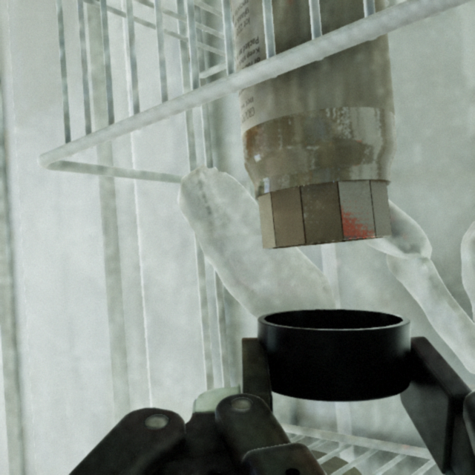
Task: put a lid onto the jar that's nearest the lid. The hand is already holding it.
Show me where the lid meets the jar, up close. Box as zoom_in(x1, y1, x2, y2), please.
zoom_in(170, 150, 430, 410)
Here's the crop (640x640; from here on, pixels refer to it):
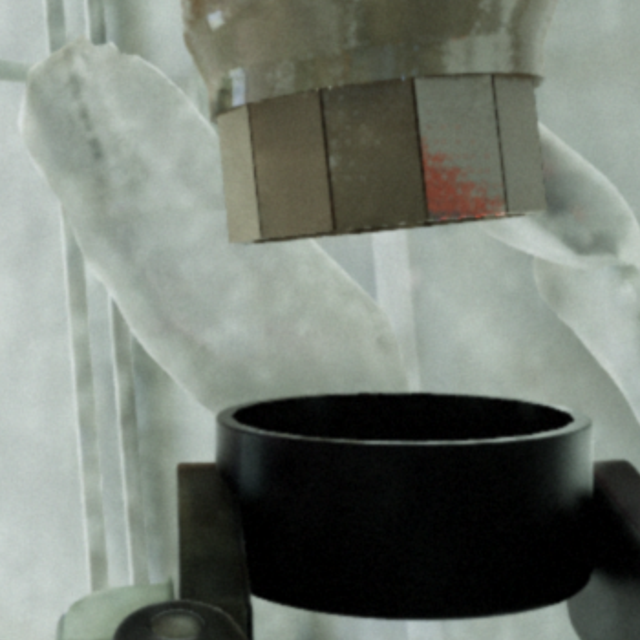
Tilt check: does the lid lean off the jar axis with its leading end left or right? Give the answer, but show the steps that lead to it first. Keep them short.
Leading end at (399, 414)
10 mm back along its center line: (400, 497)
If it were straight, that would be at (407, 497)
The difference has a component of 6.7 px left
At about 8.36 px/mm, that's 6.7 / 8.36 = 0.8 mm
Its back end leans asin(0.8 / 10) = 5° that way, so its leading end points right
Final answer: Right
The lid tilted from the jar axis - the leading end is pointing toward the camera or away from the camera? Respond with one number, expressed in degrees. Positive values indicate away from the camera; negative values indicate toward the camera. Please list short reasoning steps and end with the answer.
If it were straight, the lid would be seen about 97° from end-on
It's seen about 98° from end-on
Its back end leans 98 - 97 = 1° away from the camera, so its leading end points toward the camera
Final answer: -1
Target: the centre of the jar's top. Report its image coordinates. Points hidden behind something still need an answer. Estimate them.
(386, 229)
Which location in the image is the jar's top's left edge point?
(230, 244)
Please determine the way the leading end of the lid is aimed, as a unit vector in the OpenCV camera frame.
[-0.02, -1.00, 0.01]
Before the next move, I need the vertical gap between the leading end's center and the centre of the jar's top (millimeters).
22.5 mm
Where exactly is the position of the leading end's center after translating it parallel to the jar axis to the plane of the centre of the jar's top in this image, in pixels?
(380, 229)
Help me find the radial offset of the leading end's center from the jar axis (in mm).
3.0 mm
